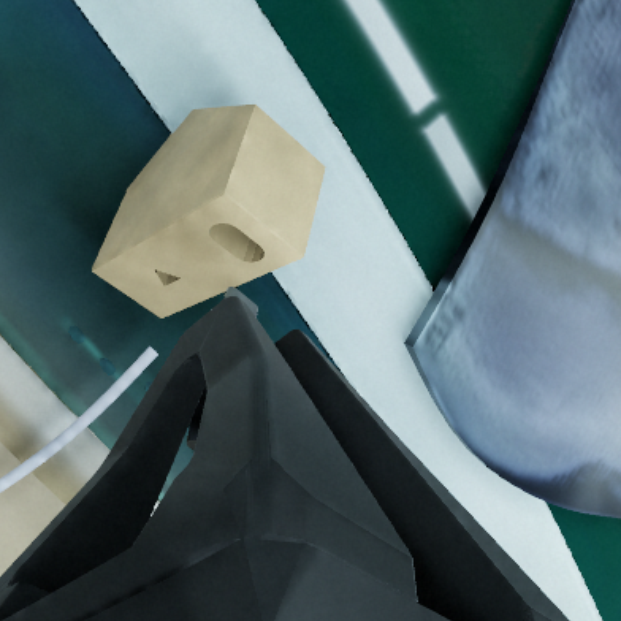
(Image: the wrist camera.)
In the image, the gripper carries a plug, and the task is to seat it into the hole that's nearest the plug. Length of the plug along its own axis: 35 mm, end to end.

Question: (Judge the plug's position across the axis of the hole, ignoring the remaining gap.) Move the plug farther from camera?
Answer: No
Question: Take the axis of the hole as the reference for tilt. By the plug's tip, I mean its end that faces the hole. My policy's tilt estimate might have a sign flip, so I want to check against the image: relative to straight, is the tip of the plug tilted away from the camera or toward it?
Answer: The tip is tilted away from the camera.
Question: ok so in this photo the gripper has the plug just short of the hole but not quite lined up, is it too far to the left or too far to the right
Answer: too far to the right
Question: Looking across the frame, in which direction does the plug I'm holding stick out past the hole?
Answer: To the right.
